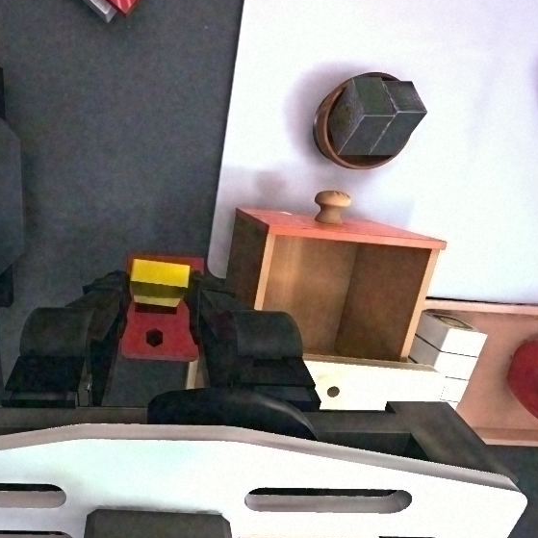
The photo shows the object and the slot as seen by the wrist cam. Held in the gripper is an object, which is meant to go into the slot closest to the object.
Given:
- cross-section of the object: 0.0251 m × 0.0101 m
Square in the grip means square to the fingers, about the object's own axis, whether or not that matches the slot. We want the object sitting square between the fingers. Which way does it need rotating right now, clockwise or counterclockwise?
It needs rotating counterclockwise, by 5°.
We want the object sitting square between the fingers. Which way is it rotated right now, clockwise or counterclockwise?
Right now it's rotated clockwise, by 5°.
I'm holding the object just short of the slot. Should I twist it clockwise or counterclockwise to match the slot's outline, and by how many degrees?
Counterclockwise, 4 degrees.
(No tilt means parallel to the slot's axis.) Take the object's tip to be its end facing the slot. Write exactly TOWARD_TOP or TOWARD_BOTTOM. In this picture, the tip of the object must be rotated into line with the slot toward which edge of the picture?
TOWARD_BOTTOM
